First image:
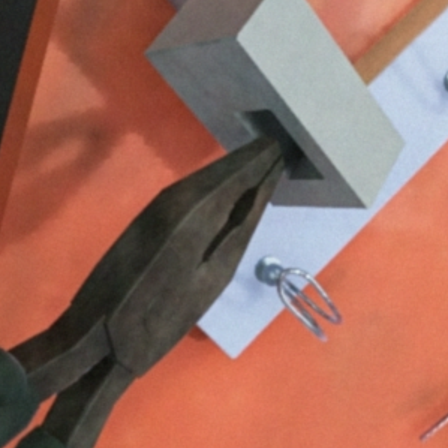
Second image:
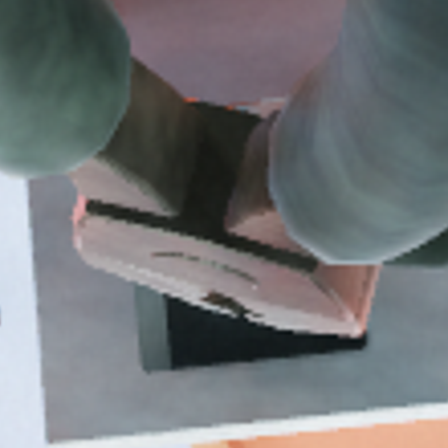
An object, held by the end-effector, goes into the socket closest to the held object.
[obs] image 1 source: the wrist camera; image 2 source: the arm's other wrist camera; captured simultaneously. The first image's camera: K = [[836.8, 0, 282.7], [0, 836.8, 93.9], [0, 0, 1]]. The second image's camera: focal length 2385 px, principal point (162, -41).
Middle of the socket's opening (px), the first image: (279, 146)
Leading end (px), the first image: (274, 150)
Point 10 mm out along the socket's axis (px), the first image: (257, 180)
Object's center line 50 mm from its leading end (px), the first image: (119, 324)
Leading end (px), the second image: (249, 296)
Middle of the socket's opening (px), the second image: (248, 299)
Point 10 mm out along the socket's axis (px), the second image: (231, 289)
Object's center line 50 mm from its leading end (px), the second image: (221, 189)
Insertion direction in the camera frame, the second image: [0.20, 0.23, 0.95]
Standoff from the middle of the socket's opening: 1 mm
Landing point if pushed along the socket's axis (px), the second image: (252, 297)
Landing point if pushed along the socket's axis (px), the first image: (278, 145)
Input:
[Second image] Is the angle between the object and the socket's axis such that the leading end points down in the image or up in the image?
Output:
Down
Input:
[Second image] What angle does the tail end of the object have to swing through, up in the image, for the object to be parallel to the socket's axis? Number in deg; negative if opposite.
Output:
-4
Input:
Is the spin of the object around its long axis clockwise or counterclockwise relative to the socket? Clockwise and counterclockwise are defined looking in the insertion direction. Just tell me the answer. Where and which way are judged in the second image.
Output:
Clockwise
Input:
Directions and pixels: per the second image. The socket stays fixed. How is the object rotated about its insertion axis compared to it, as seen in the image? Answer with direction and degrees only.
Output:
clockwise 21 degrees
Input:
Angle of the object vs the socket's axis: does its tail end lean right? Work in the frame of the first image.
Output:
No
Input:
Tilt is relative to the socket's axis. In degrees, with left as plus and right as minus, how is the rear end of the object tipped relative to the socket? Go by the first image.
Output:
+8°
